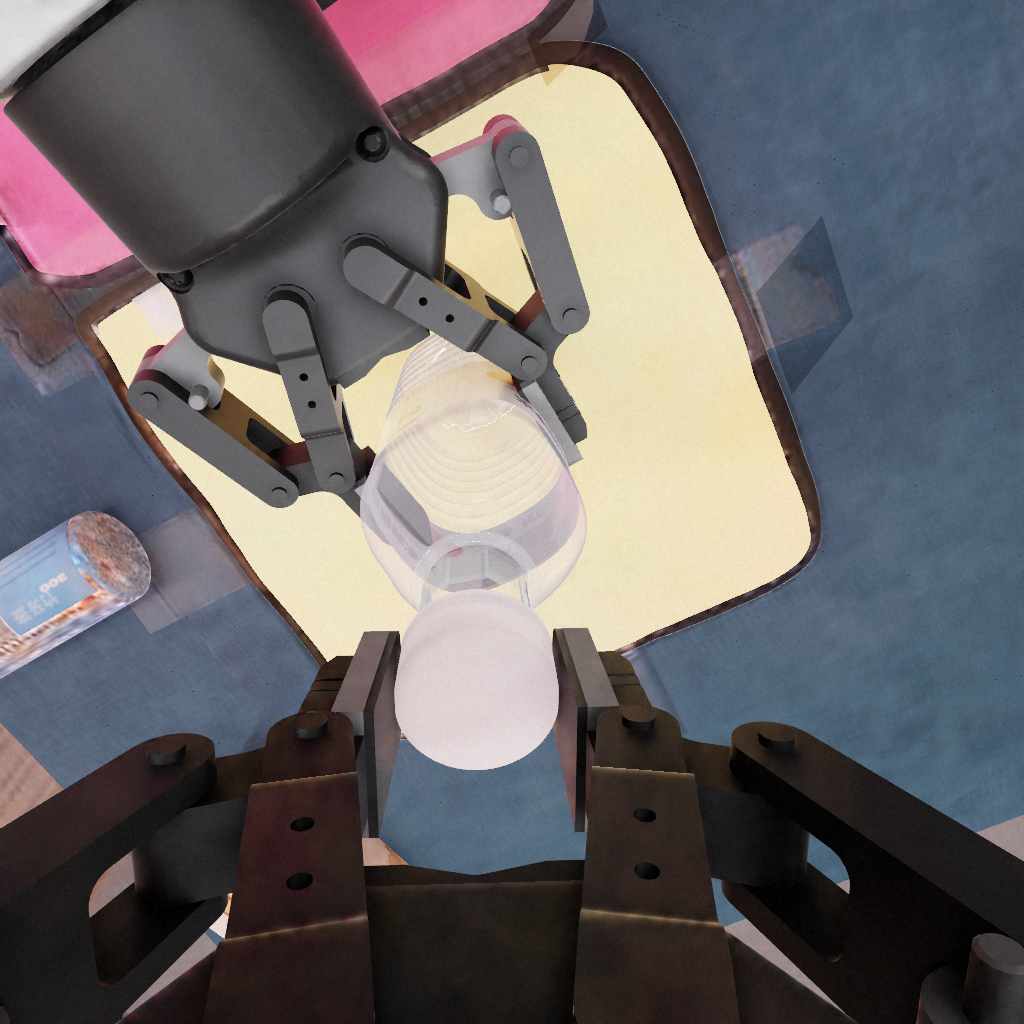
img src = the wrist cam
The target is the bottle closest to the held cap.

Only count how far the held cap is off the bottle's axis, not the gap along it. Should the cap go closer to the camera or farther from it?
Farther
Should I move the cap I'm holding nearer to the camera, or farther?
I should move it farther.
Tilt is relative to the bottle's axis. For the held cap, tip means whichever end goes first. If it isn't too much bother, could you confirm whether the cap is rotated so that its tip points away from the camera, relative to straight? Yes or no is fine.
Yes
